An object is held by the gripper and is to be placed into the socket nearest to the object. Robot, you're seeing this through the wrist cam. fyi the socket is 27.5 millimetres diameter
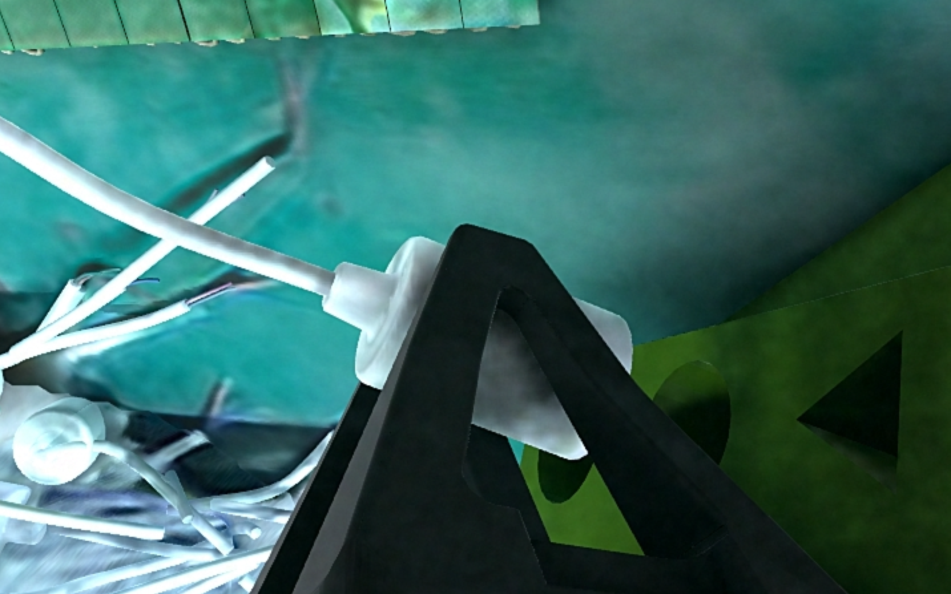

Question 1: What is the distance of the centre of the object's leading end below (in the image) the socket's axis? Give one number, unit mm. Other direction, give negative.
-2.3
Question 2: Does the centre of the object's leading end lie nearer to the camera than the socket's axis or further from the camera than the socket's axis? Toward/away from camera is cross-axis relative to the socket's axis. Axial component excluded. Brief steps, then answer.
Leading end at (592,385), socket at (682,430)
Gap along the axis ≈ 22.9 mm
Pushed straight in, it lands at (695,422)
Its miss has a component of 10.0 px nearer to the camera
Scale that way ≈ 3.12 px/mm
Offset = 10.0 / 3.12 = 3.2 mm
Answer: nearer
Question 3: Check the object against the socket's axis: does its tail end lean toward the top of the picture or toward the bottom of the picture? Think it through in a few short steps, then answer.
Leading end at (592,385)
50 mm back along its center line: (332,285)
If it were straight, that would be at (332,294)
The difference has a component of 8.8 px toward the top of the picture
At about 6.16 px/mm, that's 8.8 / 6.16 = 1.4 mm
Its tail end leans asin(1.4 / 50) = 2° that way, so its leading end points toward the bottom of the picture
Answer: up
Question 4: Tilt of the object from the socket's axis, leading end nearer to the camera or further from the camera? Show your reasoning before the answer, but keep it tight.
Leading end at (592,385)
50 mm back along its center line: (332,285)
If it were straight, that would be at (332,294)
The difference has a component of 3.7 px further from the camera
At about 1.19 px/mm, that's 3.7 / 1.19 = 3.1 mm
Its tail end leans asin(3.1 / 50) = 4° that way, so its leading end points nearer to the camera
Answer: nearer
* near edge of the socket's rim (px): (726,446)
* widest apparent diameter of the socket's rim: 149 px
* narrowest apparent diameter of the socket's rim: 85 px
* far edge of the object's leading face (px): (564,376)
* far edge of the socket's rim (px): (645,417)
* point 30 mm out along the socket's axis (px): (547,384)
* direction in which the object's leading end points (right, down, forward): [0.89, 0.39, 0.25]
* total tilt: 4°
